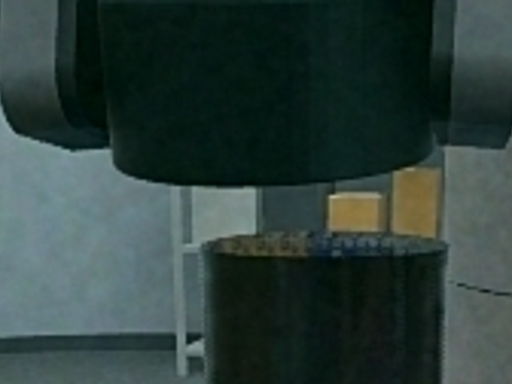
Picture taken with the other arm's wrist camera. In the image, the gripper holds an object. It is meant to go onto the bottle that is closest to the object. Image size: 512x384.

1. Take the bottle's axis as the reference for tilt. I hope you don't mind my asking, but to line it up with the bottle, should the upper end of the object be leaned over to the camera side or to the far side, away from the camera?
Far side
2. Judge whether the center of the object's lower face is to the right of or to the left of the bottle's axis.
left
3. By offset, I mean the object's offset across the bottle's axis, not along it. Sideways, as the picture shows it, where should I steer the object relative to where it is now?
Further right
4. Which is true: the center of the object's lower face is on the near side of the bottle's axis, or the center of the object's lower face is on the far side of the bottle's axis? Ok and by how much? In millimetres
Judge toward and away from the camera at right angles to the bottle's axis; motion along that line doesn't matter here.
Hard to tell from this view: somewhere between 18 mm to the near side and 5 mm to the near side. A closer look or another angle would help.
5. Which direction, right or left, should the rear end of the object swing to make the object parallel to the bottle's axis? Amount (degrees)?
right, 1°
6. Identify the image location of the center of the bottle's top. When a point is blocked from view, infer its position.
x=324, y=240
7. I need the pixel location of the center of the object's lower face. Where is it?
x=273, y=145
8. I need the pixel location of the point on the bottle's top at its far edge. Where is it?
x=321, y=230
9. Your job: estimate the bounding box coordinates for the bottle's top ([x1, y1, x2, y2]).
[199, 230, 450, 254]
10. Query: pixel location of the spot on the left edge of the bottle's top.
x=198, y=243
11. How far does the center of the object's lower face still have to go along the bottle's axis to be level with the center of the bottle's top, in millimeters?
10 mm
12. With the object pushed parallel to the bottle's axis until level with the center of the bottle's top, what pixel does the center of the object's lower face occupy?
x=274, y=249
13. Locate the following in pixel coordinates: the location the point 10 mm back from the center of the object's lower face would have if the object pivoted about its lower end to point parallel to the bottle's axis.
x=274, y=37
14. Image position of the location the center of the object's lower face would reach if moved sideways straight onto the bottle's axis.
x=325, y=145
